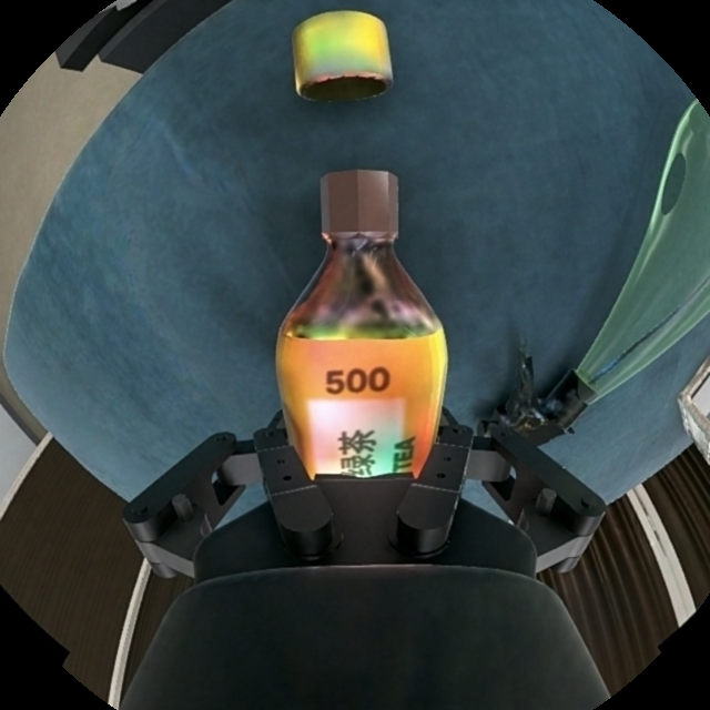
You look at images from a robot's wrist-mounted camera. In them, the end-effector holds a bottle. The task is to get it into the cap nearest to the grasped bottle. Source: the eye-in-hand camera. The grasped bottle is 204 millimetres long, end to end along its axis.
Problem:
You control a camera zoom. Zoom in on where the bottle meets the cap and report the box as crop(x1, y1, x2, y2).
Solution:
crop(210, 10, 630, 430)
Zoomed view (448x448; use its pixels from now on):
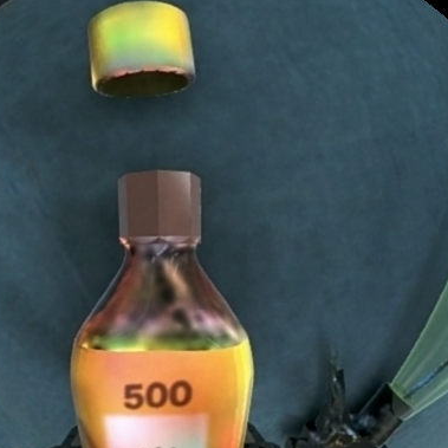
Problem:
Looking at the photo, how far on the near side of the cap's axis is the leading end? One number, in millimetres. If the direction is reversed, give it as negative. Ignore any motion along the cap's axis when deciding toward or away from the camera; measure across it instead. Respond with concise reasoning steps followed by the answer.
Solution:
Leading end at (158, 177), cap at (144, 85)
Gap along the axis ≈ 34.0 mm
Pushed straight in, it lands at (149, 86)
Its miss has a component of 1.7 px to the far side
Scale that way ≈ 0.85 px/mm
Offset = 1.7 / 0.85 = 2.0 mm
Answer: -2.0
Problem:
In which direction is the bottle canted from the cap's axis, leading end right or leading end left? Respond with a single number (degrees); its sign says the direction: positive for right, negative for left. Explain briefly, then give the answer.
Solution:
Leading end at (158, 177)
50 mm back along its center line: (161, 318)
If it were straight, that would be at (169, 311)
The difference has a component of 8.5 px left
At about 2.69 px/mm, that's 8.5 / 2.69 = 3.2 mm
Its tail end leans asin(3.2 / 50) = 4° that way, so its leading end points right
Answer: 4
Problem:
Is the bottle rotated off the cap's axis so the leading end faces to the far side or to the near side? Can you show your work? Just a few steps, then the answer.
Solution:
If it were straight, the bottle would be seen about 88° from end-on
It's seen about 79° from end-on
Its tail end leans 88 - 79 = 9° to the near side, so its leading end points to the far side
Answer: Far side
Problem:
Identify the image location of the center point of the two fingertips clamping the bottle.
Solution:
(163, 434)
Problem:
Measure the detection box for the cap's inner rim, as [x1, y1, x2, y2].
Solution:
[100, 70, 189, 97]
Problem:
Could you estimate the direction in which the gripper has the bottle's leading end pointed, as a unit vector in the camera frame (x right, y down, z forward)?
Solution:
[-0.02, -0.91, -0.41]
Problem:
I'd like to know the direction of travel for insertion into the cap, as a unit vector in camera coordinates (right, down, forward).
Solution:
[-0.09, -0.84, -0.54]
